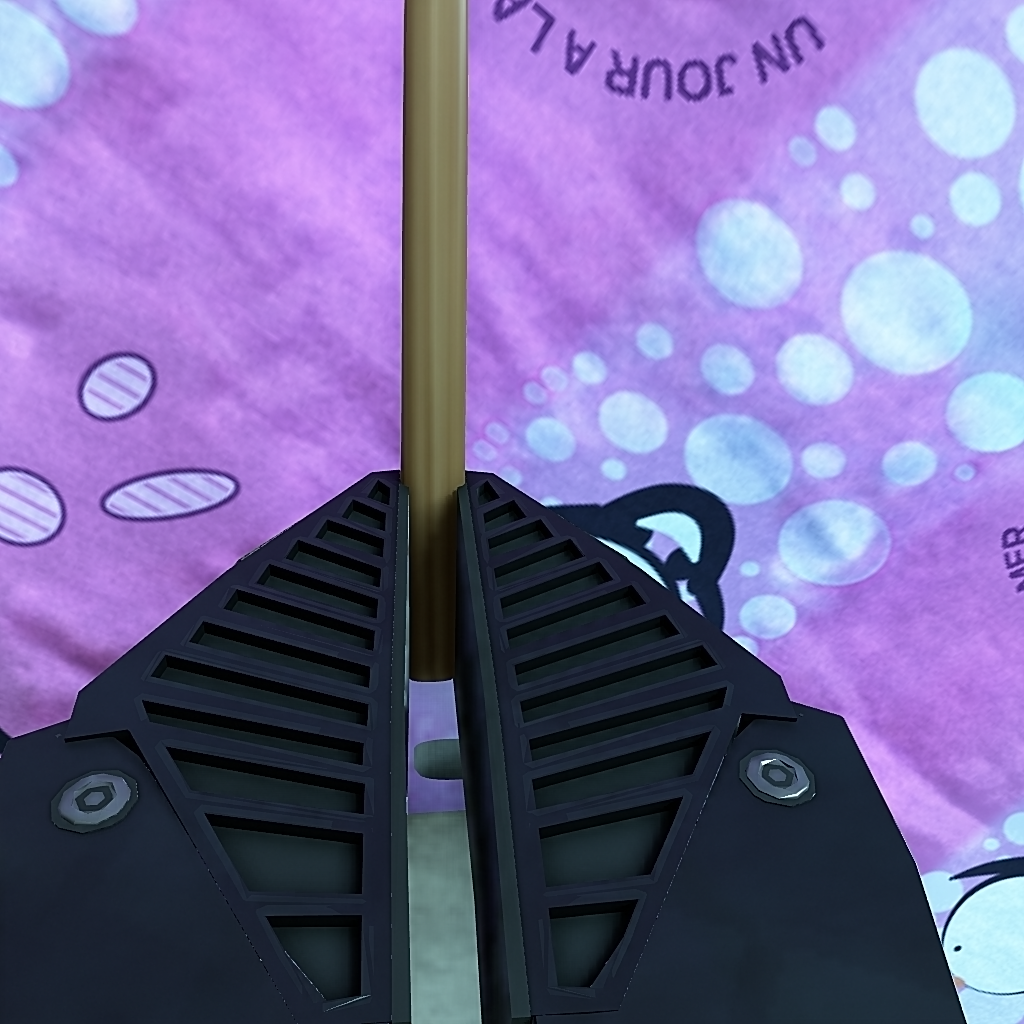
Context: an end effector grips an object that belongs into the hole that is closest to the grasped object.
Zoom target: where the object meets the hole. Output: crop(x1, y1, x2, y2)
crop(220, 490, 590, 860)
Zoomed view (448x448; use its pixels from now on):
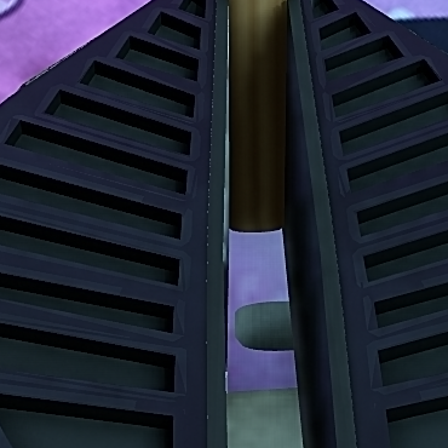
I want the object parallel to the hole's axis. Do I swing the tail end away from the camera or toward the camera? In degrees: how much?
4 deg toward
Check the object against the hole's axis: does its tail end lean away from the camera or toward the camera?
Away
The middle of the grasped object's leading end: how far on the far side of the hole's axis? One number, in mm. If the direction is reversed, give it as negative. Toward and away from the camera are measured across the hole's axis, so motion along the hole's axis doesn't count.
+0.4
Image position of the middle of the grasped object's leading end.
(256, 224)
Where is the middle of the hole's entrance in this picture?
(282, 325)
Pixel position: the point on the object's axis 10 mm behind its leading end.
(256, 136)
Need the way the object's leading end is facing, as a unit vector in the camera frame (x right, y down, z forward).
[-0.04, 0.93, 0.36]
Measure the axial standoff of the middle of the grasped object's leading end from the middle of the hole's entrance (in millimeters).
12.6
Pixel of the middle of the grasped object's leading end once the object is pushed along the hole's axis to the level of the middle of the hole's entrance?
(255, 322)
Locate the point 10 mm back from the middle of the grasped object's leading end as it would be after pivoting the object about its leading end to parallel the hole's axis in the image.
(256, 140)
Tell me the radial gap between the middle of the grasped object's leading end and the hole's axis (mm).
2.9
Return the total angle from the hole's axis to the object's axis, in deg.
4
